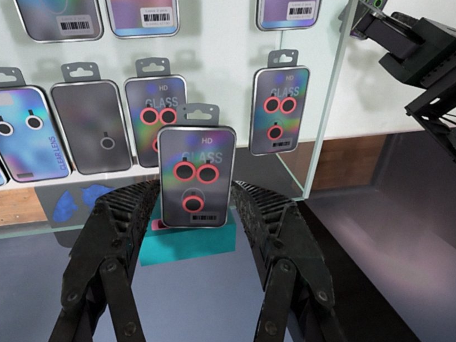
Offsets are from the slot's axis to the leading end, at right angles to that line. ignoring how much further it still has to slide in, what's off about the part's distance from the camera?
it's too close

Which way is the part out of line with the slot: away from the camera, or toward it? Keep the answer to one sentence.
It is out of line toward the camera.

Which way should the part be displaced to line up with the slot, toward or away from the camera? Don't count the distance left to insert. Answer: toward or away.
away

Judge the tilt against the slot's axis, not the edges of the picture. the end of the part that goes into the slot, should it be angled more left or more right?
right

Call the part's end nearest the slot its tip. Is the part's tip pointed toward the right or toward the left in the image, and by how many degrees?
Toward the left, 4.5°

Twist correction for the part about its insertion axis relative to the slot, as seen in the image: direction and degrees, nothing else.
counterclockwise 7.3°

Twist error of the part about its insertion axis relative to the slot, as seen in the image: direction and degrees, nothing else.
clockwise 7.3°

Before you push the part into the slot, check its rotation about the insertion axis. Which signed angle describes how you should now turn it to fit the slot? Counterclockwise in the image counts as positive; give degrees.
+7.3°

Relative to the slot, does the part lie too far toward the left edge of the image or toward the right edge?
It lies too far toward the right edge.

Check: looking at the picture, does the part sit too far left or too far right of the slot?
Too far right

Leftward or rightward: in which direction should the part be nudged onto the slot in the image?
Leftward
